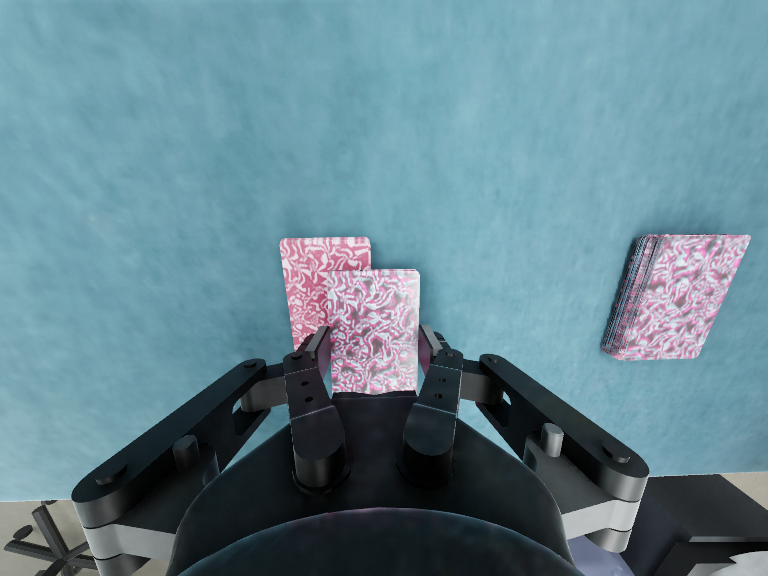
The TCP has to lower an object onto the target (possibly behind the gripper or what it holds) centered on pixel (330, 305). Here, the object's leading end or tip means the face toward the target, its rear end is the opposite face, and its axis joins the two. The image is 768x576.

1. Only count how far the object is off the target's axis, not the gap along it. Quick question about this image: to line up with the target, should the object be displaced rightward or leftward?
It should be displaced leftward.

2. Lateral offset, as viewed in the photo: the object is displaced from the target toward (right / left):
Right

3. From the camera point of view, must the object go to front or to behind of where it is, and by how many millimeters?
To front, 9 mm

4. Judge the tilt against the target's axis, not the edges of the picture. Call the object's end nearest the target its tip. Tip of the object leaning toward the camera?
No

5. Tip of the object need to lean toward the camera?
Yes

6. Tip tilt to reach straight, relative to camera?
7° toward the camera.
